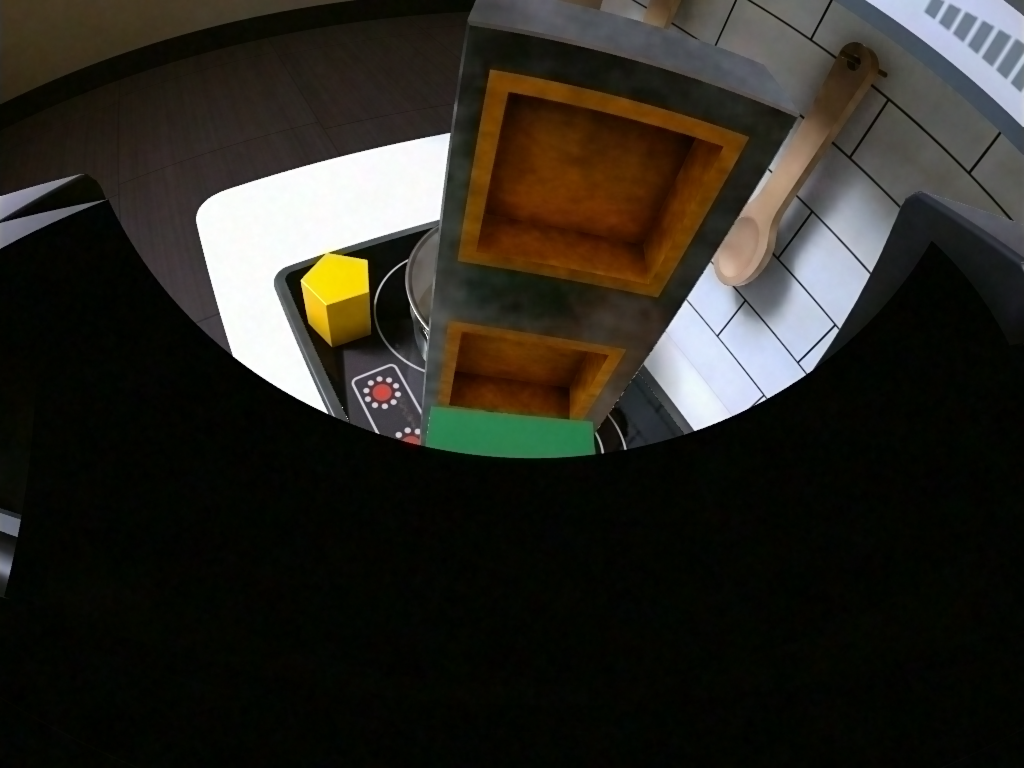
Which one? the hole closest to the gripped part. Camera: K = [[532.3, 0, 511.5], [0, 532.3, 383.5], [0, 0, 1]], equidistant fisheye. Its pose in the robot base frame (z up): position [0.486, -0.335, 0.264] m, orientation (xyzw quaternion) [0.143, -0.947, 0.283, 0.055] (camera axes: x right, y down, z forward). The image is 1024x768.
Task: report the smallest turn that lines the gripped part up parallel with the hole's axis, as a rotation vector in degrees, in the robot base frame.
[-5, -1, 0]

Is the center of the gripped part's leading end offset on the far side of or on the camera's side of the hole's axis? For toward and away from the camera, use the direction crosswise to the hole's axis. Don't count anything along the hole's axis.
Camera's side

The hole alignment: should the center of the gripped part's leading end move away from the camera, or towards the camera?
Away

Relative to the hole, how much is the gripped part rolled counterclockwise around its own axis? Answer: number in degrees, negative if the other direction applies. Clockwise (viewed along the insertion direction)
+4

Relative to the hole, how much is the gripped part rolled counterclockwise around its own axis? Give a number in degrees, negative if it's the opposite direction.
+4

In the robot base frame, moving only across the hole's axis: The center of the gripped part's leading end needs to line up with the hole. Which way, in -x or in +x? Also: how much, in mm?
4.2 mm -x

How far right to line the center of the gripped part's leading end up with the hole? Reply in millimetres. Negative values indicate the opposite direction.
+3.7

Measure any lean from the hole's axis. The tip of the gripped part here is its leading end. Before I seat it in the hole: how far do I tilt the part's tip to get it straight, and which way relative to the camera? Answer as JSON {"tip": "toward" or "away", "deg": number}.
{"tip": "toward", "deg": 5}

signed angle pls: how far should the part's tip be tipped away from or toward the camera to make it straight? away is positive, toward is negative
-5°
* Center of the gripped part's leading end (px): x=504, y=454
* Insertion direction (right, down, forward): [0.06, -0.84, 0.54]
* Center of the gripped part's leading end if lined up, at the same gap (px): x=517, y=461
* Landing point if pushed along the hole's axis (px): x=509, y=373
